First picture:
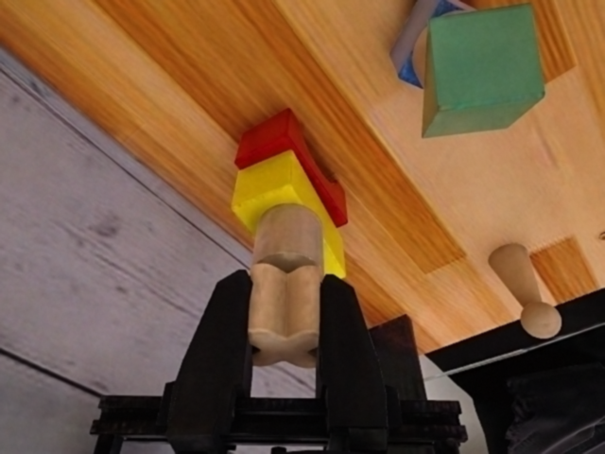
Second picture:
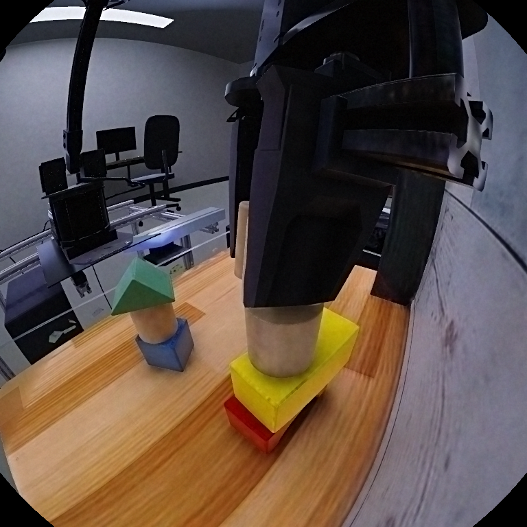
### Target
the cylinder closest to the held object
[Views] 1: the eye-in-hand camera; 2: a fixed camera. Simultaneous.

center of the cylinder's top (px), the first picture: [287, 279]
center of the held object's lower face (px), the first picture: [286, 285]
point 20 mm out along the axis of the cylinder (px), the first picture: [284, 323]
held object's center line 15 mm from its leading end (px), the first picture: [285, 323]
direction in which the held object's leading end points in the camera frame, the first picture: [0.01, -0.74, 0.67]
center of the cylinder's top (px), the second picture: [284, 297]
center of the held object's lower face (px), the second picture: [276, 284]
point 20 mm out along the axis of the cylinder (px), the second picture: [286, 244]
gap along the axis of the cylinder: 5.9 mm
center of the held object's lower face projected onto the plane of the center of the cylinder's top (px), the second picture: [275, 298]
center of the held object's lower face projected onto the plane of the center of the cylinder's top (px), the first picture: [287, 273]
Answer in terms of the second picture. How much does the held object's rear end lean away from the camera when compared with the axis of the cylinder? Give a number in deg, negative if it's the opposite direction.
3.1
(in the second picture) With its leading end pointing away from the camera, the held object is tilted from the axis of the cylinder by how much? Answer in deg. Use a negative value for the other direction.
-3.1
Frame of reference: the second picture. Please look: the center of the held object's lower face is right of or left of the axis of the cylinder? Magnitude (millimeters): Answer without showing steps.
2.9 mm left
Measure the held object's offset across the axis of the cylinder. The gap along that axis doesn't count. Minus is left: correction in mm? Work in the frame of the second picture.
2.9 mm
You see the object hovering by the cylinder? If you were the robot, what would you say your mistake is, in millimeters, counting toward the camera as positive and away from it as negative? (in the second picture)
+1.1 mm
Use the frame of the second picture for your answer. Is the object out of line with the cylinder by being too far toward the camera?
Yes
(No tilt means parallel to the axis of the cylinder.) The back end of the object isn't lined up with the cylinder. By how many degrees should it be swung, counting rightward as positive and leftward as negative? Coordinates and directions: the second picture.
-6.6°
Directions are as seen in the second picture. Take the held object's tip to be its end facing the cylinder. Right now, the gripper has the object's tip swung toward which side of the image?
Left
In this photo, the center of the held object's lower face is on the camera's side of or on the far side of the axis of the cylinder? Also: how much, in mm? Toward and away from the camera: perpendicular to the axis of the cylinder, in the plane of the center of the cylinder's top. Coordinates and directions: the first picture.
3.1 mm to the camera's side
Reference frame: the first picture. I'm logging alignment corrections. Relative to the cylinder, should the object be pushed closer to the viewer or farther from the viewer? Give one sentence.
It should be pushed farther from the viewer.
